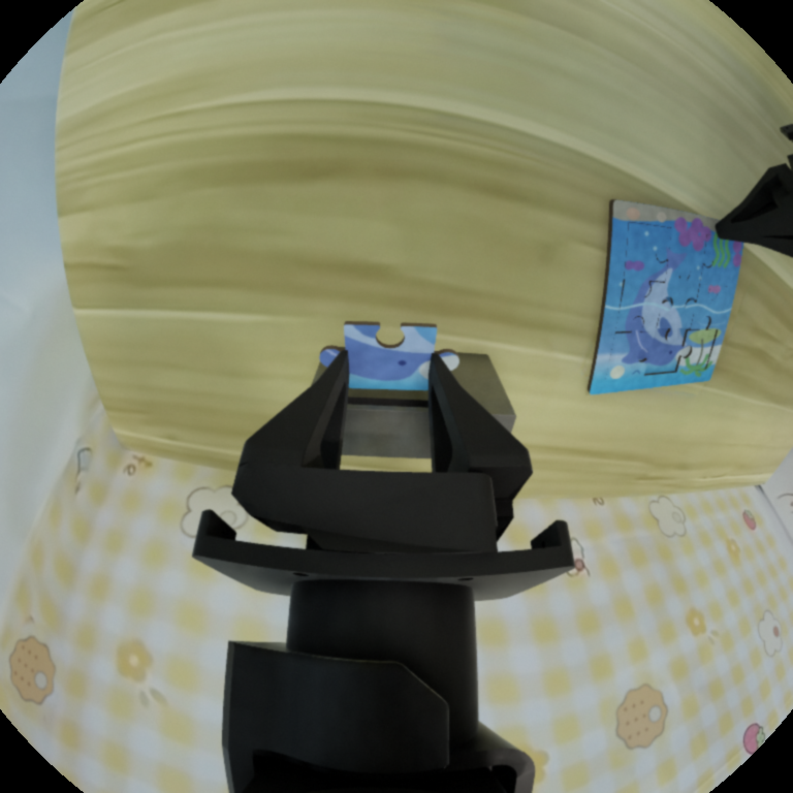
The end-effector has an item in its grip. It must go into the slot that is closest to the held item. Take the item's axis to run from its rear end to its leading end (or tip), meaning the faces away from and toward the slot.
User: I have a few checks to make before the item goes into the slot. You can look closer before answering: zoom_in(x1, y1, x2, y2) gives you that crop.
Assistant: zoom_in(260, 200, 540, 480)
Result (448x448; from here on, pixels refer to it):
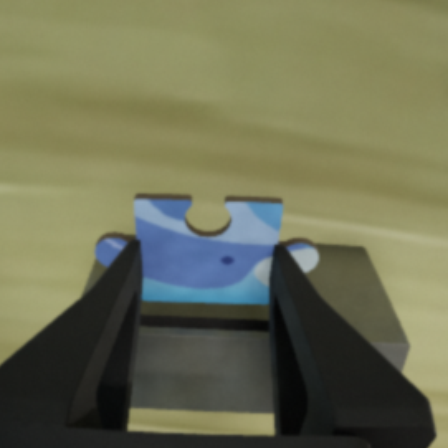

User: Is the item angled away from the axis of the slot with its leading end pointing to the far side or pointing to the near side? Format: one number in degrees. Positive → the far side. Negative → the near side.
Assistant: 14

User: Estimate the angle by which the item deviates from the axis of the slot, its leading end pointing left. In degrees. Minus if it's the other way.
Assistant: -1

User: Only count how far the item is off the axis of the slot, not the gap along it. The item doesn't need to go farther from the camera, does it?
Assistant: No, it doesn't.

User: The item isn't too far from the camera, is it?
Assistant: Yes, it is.

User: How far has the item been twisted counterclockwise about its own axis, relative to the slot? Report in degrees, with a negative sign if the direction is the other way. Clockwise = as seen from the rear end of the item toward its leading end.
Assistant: 0

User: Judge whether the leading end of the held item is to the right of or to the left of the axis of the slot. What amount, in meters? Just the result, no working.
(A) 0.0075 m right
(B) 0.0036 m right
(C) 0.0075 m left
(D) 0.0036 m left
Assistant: D
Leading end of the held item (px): (205, 299)
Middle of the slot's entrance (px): (215, 323)
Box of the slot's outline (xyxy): [108, 313, 321, 333]
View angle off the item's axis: 43°
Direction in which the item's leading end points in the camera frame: [-0.04, 0.67, 0.75]
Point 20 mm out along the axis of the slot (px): (218, 269)
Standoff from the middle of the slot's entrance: 0.0078 m
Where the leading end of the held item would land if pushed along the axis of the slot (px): (204, 320)
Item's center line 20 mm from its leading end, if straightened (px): (208, 242)
